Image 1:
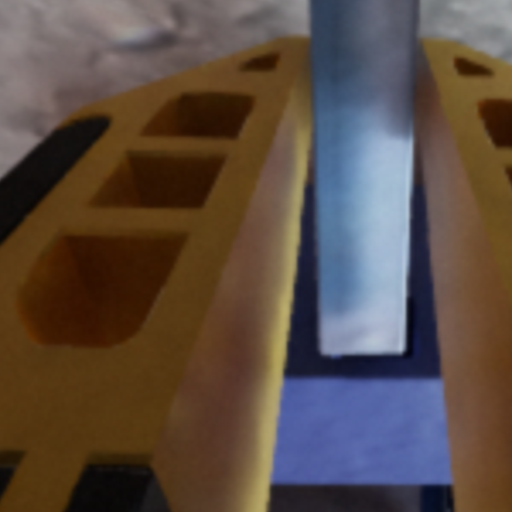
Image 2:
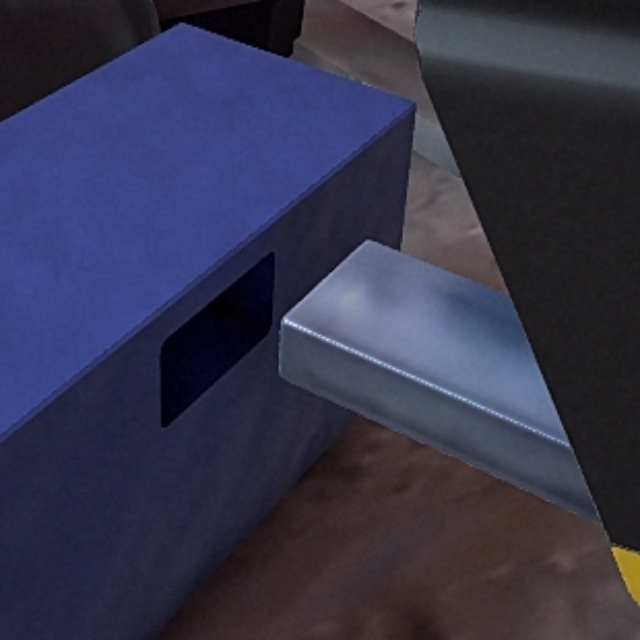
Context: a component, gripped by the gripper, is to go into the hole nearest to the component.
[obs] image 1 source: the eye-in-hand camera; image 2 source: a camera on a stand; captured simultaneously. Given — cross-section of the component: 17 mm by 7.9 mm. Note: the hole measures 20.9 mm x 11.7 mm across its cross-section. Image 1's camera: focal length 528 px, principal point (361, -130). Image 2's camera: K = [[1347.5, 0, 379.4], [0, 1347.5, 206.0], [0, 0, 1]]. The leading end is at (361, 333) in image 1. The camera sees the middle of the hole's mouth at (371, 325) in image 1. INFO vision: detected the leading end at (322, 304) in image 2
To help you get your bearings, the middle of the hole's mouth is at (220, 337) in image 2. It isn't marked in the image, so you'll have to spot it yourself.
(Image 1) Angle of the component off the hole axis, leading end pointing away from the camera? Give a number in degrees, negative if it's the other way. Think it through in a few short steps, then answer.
If it were straight, the component would be seen about 30° from end-on
It's seen about 31° from end-on
Its tail end leans 31 - 30 = 1° away from the camera, so its leading end points toward the camera
Answer: -1
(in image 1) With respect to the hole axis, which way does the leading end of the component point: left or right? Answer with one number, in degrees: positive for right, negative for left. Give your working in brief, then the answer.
Leading end at (361, 333)
50 mm back along its center line: (362, 139)
If it were straight, that would be at (361, 141)
The difference has a component of 1.8 px right
At about 5.7 px/mm, that's 1.8 / 5.7 = 0.3 mm
Its tail end leans asin(0.3 / 50) = 0° that way
Answer: 0
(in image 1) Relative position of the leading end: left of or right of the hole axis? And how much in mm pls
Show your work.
Leading end at (361, 333), hole at (371, 325)
Gap along the axis ≈ 11.0 mm
Pushed straight in, it lands at (361, 368)
Its miss has a component of 9.6 px left
Scale that way ≈ 4.58 px/mm
Offset = 9.6 / 4.58 = 2.1 mm
Answer: Left, 2.1 mm
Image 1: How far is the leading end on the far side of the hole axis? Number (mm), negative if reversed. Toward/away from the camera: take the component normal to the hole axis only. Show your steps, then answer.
Image 1: leading end at (361, 333), hole at (371, 325)
Image 2: leading end at (322, 304), hole at (220, 337)
Let g be the gap along the axis, d the offset away from image 1's camera, and s the offset to the right in image 1
s ≈ -2.1 mm
In image 1 it looks -1.2 mm out along the axis: 0.51 g + 0.86 d + 0.01 s = -1.2
In image 2 it looks 8.1 mm out along the axis: 0.9 g + 0.31 d - 0.32 s = 8.1
Solving: g = 11.0 mm, d = -7.9 mm
Answer: -7.9
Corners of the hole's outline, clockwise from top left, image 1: (326, 297), (415, 297), (420, 357), (323, 356)
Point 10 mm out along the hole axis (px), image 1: (371, 295)
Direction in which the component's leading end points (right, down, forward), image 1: [0.00, 0.95, 0.31]
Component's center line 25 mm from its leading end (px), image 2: (544, 400)
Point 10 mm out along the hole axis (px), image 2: (298, 372)
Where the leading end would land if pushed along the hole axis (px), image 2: (233, 267)
